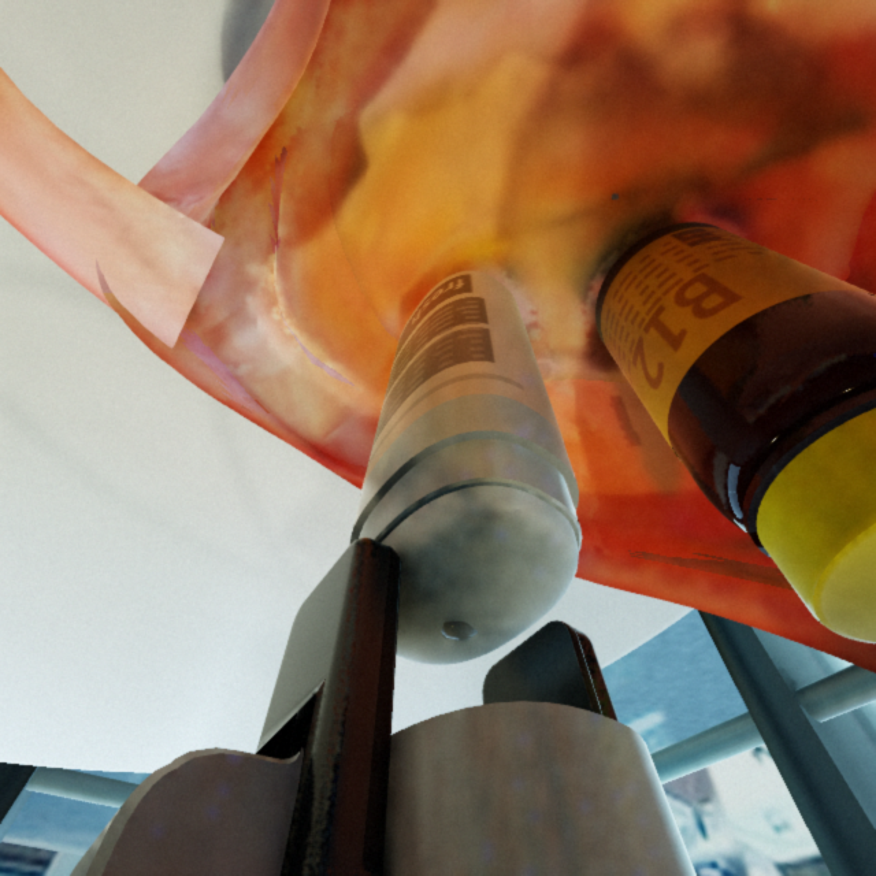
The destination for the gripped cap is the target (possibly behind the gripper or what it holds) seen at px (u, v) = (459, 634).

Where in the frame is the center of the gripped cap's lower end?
[462, 798]
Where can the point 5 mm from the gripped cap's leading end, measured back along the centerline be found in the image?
[466, 856]
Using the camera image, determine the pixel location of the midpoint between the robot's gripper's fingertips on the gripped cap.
[447, 614]
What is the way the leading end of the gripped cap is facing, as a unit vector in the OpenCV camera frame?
[-0.04, -0.55, 0.84]
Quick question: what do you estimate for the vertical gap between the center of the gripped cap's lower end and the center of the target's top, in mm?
16.7 mm
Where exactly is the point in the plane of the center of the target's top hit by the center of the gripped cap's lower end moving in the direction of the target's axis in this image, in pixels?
[460, 655]
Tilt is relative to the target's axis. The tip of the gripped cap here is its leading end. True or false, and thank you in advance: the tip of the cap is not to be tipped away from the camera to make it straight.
True
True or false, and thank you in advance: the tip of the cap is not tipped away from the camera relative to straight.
False
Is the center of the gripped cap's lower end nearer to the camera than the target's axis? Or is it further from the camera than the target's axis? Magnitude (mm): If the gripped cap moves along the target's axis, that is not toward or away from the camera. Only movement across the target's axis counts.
Further, 5.3 mm
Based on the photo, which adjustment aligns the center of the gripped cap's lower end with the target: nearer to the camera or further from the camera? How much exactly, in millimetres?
Nearer, 5.3 mm
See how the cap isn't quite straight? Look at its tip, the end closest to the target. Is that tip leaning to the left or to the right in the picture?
Left
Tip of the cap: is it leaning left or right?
Left.
